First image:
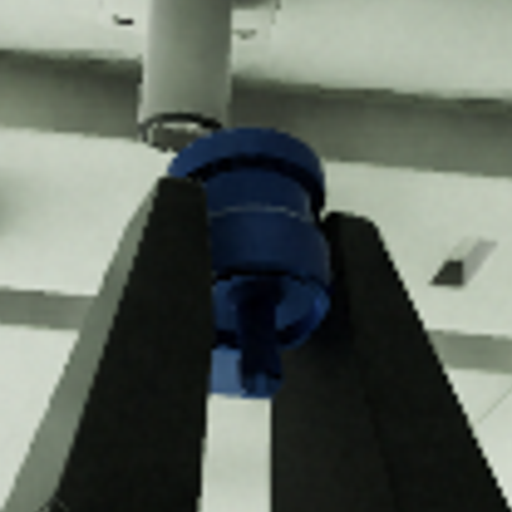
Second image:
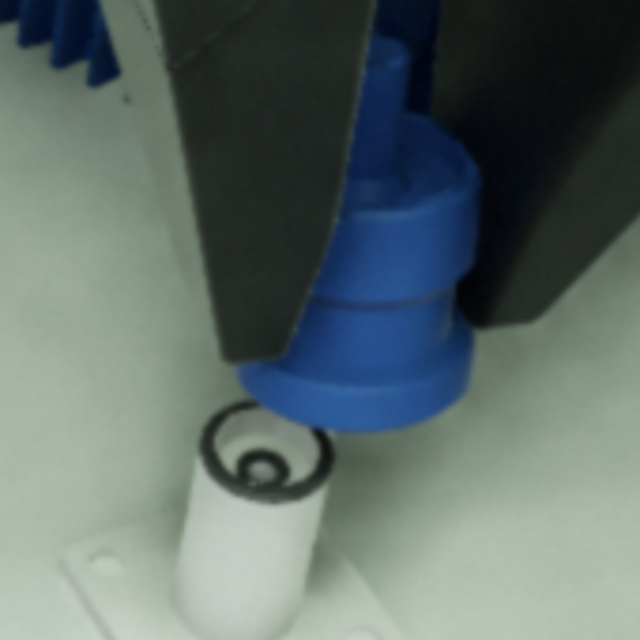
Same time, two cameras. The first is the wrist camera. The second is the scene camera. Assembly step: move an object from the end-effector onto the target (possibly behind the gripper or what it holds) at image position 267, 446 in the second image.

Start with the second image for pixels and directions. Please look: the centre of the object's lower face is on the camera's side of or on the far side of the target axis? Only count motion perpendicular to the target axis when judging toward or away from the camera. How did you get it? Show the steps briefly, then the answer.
The second image: leading end at (352, 373), target at (267, 446)
The first image: leading end at (244, 176), target at (182, 137)
Let g be the gap along the axis, d the offset away from the second image's camera, and s the offset to the right in the second image
s ≈ 4.1 mm
In the second image it looks 5.5 mm out along the axis: 0.66 g + 0.75 d - 0.01 s = 5.5
In the first image it looks 3.1 mm out along the axis: 0.9 g - 0.31 d + 0.3 s = 3.1
Solving: g = 3.5 mm, d = 4.3 mm
Answer: far side
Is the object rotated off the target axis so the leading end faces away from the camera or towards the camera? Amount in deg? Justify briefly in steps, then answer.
Leading end at (352, 373)
20 mm back along its center line: (373, 84)
If it were straight, that would be at (406, 142)
The difference has a component of 60.8 px away from the camera
At about 11.91 px/mm, that's 60.8 / 11.91 = 5.1 mm
Its tail end leans asin(5.1 / 20) = 15° that way, so its leading end points towards the camera
Answer: towards, 15°
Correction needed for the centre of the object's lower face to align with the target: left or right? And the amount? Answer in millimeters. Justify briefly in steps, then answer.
Leading end at (352, 373), target at (267, 446)
Gap along the axis ≈ 3.5 mm
Pushed straight on, it lands at (343, 410)
Its miss has a component of 66.2 px right
Scale that way ≈ 16.07 px/mm
Offset = 66.2 / 16.07 = 4.1 mm
Answer: left, 4.1 mm
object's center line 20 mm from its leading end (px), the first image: (258, 360)
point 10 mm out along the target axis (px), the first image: (175, 237)
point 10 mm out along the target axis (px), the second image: (290, 338)
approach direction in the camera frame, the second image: [-0.03, 0.59, 0.80]
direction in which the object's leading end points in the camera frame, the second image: [0.04, 0.80, 0.60]
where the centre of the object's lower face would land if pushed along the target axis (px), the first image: (245, 141)
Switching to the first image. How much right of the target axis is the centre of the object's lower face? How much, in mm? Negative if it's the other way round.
+5.9
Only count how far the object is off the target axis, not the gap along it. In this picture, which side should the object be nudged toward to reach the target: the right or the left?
It should be nudged toward the left.
